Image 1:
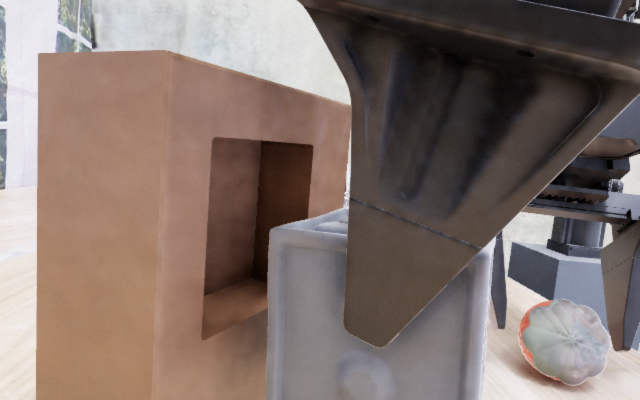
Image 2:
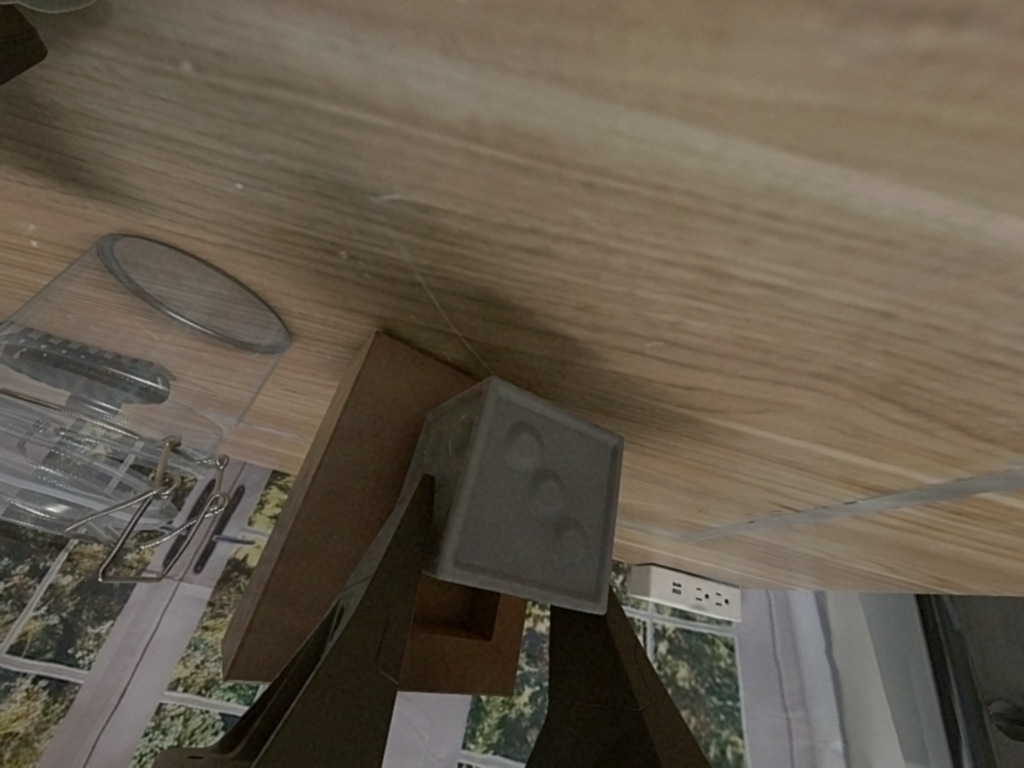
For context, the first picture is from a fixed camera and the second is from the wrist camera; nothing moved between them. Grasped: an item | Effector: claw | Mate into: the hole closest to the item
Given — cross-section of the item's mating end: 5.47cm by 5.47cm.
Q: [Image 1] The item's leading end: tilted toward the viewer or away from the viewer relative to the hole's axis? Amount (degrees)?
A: Toward, 3°

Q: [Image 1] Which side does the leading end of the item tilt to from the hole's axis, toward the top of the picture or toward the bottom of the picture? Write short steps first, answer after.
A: Leading end at (306,298)
50 mm back along its center line: (467,326)
If it were straight, that would be at (465,340)
The difference has a component of 13.0 px toward the top of the picture
At about 3.67 px/mm, that's 13.0 / 3.67 = 3.5 mm
Its rear end leans asin(3.5 / 50) = 4° that way, so its leading end points toward the bottom of the picture
So: Down

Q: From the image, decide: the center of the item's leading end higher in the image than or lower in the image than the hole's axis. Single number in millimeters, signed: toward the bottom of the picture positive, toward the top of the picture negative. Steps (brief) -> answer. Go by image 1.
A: Leading end at (306,298), hole at (265,228)
Gap along the axis ≈ 13.6 mm
Pushed straight in, it lands at (271,289)
Its miss has a component of 58.0 px toward the bottom of the picture
Scale that way ≈ 3.07 px/mm
Offset = 58.0 / 3.07 = 18.9 mm
So: +18.9

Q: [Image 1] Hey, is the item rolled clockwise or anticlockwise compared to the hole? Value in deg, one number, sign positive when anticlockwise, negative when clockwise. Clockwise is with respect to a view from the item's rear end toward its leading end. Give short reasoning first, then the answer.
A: Across its leading end, its midline runs from (303,378) to (309,215)
Matched to the hole, that would run from (303,378) to (309,215)
So it's rolled about 0°
So: 0

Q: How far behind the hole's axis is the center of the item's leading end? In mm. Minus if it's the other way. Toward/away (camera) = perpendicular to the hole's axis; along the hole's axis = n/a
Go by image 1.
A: +12.6

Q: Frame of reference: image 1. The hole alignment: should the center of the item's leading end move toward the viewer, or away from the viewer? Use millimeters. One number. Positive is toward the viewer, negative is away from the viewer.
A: +12.6
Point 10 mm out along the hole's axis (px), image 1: (292,233)
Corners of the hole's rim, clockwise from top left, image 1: (212,136), (313,144), (301,290), (201,342)
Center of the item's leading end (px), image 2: (468,496)
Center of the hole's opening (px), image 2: (451,555)
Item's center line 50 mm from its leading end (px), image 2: (540,494)
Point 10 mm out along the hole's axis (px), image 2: (463,557)
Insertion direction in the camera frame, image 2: [-0.59, 0.27, 0.76]
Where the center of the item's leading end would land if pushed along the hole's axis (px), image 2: (452,498)
